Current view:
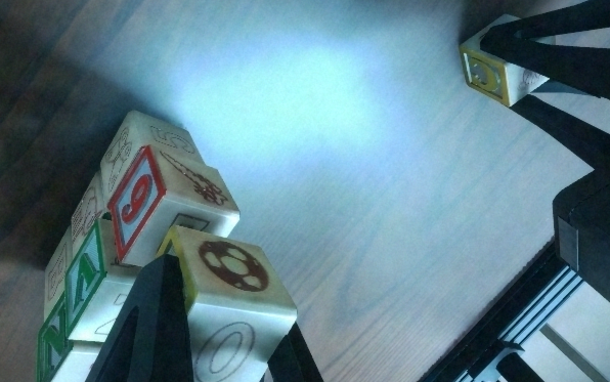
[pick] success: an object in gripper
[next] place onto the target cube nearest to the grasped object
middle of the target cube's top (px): [183, 239]
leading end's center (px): [196, 273]
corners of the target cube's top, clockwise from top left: [164, 192], [242, 216], [198, 280], [119, 264]
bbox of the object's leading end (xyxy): [130, 221, 258, 318]
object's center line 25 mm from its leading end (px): [219, 337]
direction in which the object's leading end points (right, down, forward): [-0.33, -0.35, 0.88]
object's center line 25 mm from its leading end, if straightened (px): [221, 345]
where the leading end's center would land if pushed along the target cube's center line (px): [187, 247]
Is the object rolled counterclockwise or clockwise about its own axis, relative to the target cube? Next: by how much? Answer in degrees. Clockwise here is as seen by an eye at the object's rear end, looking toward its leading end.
counterclockwise, 4°
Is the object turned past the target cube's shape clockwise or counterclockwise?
counterclockwise
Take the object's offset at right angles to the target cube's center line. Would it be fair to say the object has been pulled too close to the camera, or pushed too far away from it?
pushed
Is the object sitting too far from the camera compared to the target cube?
Yes
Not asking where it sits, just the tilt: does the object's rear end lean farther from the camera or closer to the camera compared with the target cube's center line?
closer
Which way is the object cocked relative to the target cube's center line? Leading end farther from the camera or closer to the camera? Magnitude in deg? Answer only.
farther, 7°
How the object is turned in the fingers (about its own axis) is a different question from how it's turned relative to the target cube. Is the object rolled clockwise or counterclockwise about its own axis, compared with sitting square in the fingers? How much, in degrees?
counterclockwise, 4°
